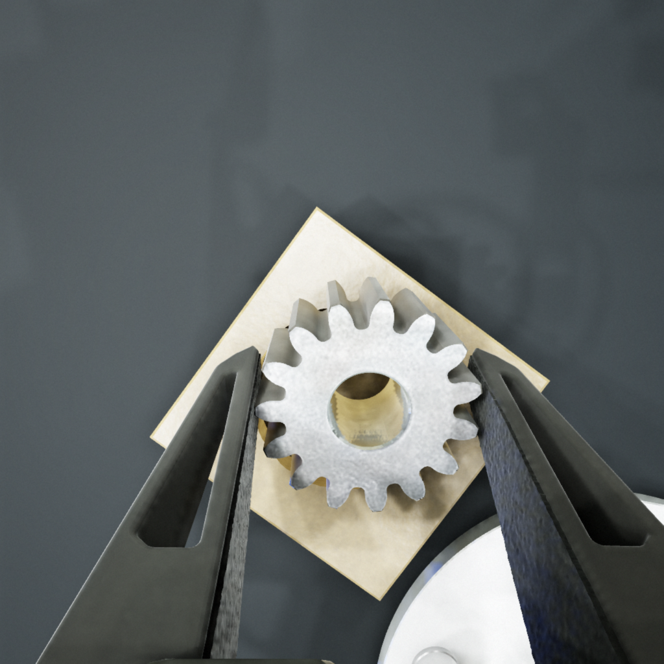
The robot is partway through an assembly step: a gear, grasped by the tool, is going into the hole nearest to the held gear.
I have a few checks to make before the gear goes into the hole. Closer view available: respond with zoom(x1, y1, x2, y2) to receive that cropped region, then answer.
zoom(180, 180, 580, 580)
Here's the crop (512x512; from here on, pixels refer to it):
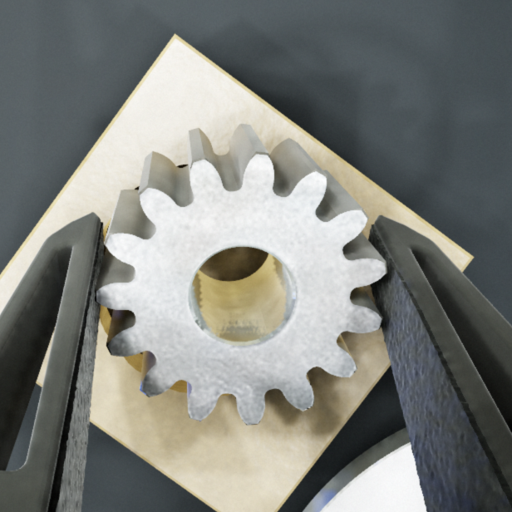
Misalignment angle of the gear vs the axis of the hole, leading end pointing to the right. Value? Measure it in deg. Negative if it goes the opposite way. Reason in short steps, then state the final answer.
Leading end at (229, 241)
20 mm back along its center line: (238, 283)
If it were straight, that would be at (235, 260)
The difference has a component of 3.4 px to the right
At about 6.67 px/mm, that's 3.4 / 6.67 = 0.5 mm
Its rear end leans asin(0.5 / 20) = 1° that way, so its leading end points to the left
So: -1
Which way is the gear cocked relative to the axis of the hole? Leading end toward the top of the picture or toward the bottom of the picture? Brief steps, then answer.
Leading end at (229, 241)
20 mm back along its center line: (238, 283)
If it were straight, that would be at (235, 260)
The difference has a component of 23.7 px toward the bottom of the picture
At about 6.6 px/mm, that's 23.7 / 6.6 = 3.6 mm
Its rear end leans asin(3.6 / 20) = 10° that way, so its leading end points toward the top of the picture
So: Up
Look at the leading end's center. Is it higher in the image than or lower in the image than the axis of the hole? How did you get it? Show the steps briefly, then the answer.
Leading end at (229, 241), hole at (211, 280)
Gap along the axis ≈ 6.2 mm
Pushed straight in, it lands at (227, 236)
Its miss has a component of 43.3 px toward the top of the picture
Scale that way ≈ 5.32 px/mm
Offset = 43.3 / 5.32 = 8.1 mm
So: Higher
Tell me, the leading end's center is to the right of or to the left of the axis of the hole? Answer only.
Right
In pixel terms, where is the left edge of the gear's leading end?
(109, 242)
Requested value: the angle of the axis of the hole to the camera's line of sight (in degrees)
11°
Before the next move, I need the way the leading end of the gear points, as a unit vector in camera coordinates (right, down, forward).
[-0.03, -0.25, 0.97]
